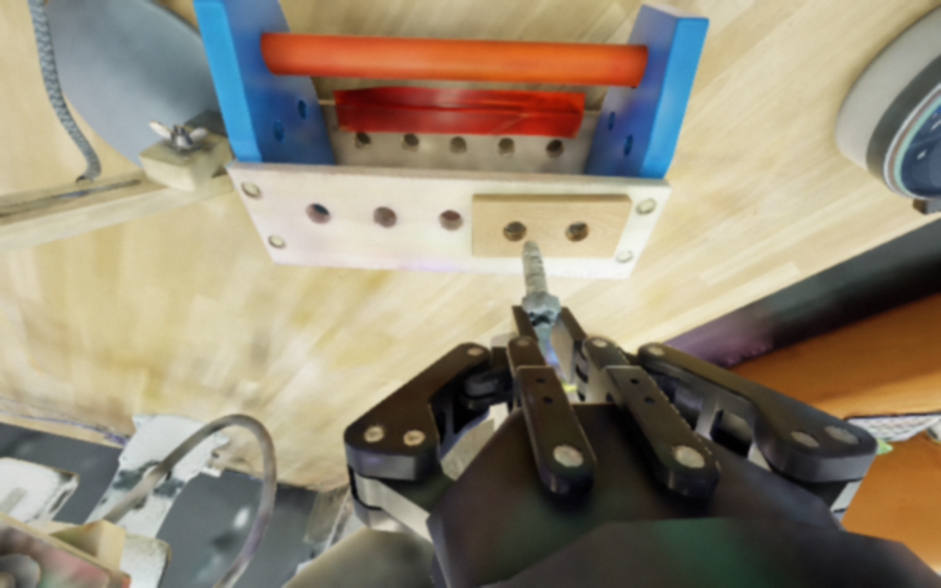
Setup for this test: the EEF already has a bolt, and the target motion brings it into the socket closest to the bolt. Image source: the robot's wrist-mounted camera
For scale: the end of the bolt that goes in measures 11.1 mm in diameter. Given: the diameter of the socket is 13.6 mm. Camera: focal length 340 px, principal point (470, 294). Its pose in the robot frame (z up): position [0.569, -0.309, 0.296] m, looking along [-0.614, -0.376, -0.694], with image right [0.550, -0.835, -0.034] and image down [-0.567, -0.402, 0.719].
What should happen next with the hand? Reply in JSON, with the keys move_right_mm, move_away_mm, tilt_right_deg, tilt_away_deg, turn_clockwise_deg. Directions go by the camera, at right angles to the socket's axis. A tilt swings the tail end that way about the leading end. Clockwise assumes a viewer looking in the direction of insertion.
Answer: {"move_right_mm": -7.9, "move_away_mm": -4.6, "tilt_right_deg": 0, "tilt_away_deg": -6, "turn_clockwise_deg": 0}

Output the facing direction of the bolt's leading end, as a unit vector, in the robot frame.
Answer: [0.07, 0.08, -0.99]

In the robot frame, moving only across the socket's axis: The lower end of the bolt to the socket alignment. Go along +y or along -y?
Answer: +y

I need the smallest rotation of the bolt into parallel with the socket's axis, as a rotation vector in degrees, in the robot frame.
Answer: [-5, 4, 0]

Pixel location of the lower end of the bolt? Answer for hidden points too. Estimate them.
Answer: (530, 245)

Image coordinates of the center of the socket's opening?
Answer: (514, 232)

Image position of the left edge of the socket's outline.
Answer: (503, 233)

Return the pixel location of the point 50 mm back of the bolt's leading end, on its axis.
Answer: (540, 317)

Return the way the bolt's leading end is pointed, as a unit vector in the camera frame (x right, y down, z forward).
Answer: [0.01, -0.79, 0.61]

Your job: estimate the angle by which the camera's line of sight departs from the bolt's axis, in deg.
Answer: 44.8°

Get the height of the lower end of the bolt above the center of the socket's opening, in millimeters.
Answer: 8 mm

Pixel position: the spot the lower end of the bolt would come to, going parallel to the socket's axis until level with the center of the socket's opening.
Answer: (528, 236)

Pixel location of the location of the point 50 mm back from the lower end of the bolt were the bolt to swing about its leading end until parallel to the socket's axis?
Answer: (539, 310)
